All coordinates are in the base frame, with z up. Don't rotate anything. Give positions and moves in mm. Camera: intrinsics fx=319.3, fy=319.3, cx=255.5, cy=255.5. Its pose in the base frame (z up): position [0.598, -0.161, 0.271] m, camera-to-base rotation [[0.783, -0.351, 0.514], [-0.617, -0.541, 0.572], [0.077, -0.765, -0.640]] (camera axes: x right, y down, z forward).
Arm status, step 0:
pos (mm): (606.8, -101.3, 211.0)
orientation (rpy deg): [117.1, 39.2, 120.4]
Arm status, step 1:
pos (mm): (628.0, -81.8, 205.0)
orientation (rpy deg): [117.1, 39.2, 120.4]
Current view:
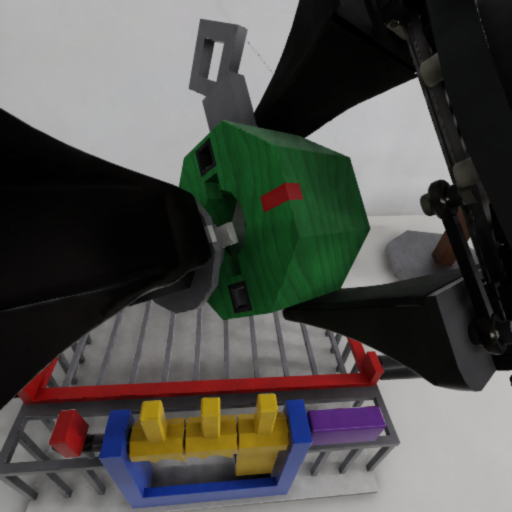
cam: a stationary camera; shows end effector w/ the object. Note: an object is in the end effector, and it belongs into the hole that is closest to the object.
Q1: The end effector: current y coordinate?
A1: -81.8 mm
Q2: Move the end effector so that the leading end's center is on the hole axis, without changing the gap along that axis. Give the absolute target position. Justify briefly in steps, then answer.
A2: Now at (628.0, -81.8, 205.0)
Move by (2.6, -2.1, 9.0)
x: 628.0 + 2.6 = 630.6
y: -81.8 - 2.1 = -83.9
z: 205.0 + 9.0 = 214.0
=> (630.6, -83.9, 214.0)
